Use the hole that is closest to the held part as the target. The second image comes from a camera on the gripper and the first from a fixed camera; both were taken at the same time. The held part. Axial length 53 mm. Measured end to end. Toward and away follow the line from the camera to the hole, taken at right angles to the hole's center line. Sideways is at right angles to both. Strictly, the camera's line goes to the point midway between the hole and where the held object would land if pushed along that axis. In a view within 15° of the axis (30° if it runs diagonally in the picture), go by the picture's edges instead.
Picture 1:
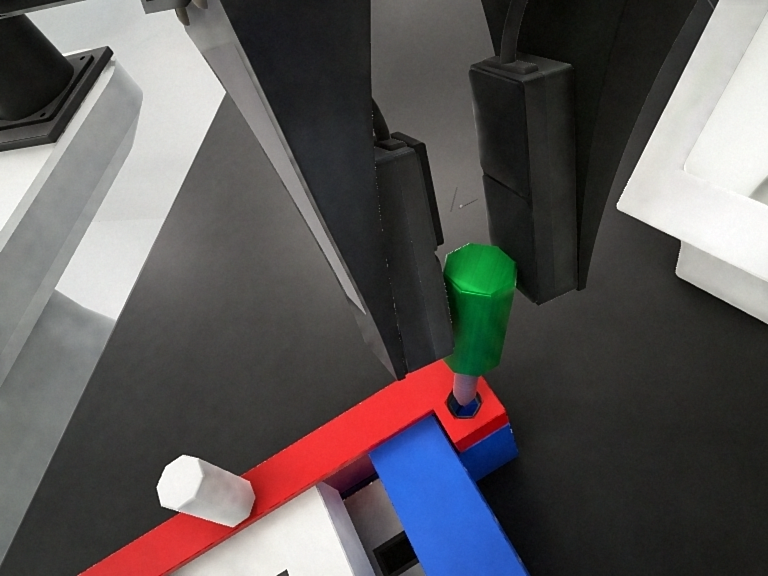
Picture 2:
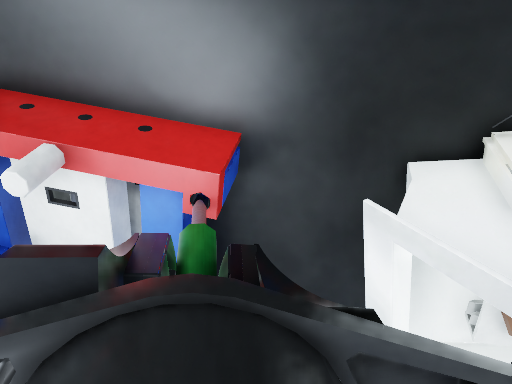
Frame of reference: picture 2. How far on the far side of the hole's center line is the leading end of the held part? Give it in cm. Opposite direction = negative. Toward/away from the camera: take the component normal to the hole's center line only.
-0.02
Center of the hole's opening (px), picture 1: [463, 402]
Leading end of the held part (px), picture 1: [463, 401]
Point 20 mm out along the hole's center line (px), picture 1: [450, 373]
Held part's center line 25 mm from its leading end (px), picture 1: [470, 348]
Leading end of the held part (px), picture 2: [199, 202]
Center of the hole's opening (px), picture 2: [199, 202]
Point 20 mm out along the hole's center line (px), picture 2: [185, 229]
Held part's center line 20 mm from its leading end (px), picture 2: [198, 230]
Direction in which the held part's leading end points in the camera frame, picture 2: [-0.09, -0.54, 0.83]
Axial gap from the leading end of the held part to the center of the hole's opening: 0.03 cm
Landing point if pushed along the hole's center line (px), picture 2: [200, 201]
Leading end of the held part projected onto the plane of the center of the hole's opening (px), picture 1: [463, 401]
